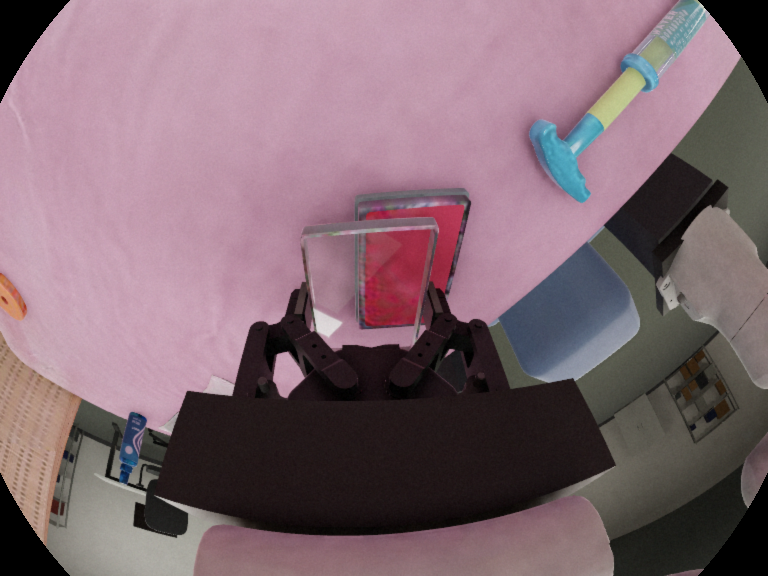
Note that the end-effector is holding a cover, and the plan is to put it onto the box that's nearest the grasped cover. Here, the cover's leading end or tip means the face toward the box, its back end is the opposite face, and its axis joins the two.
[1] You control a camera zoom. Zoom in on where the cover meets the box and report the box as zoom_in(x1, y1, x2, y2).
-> zoom_in(180, 70, 530, 420)
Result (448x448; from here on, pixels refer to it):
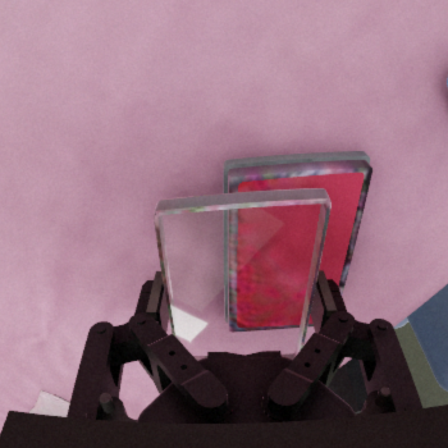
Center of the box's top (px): (291, 262)
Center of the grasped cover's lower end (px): (239, 289)
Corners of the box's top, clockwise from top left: (225, 169), (374, 170), (334, 325), (229, 333)
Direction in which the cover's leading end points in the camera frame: [-0.07, -0.68, 0.73]
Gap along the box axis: 15.6 mm
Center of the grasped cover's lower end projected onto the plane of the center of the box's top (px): (236, 271)

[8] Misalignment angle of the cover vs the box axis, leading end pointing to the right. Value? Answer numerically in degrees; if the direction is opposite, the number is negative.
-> 3

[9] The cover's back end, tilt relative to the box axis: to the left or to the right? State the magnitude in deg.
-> Left, 3°

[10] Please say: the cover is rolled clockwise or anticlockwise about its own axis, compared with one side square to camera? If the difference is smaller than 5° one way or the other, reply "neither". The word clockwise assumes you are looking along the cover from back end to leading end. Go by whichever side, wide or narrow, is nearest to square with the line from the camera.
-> neither

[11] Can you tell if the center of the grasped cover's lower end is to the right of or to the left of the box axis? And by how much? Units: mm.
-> Left, 32.5 mm

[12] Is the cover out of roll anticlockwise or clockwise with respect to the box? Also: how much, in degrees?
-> 0°
